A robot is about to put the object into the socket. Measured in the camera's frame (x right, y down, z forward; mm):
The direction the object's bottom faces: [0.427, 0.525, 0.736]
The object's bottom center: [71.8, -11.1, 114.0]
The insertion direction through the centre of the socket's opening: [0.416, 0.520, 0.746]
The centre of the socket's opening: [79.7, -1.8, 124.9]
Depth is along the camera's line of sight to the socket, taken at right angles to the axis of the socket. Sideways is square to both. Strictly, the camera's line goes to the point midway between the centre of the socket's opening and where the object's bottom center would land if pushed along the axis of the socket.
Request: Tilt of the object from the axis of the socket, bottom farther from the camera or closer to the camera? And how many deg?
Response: 0°
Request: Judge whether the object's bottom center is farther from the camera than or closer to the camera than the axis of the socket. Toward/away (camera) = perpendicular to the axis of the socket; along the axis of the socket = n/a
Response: farther
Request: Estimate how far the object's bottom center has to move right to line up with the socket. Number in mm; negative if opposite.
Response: 1.6
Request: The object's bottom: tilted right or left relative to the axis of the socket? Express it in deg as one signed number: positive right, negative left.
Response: 1
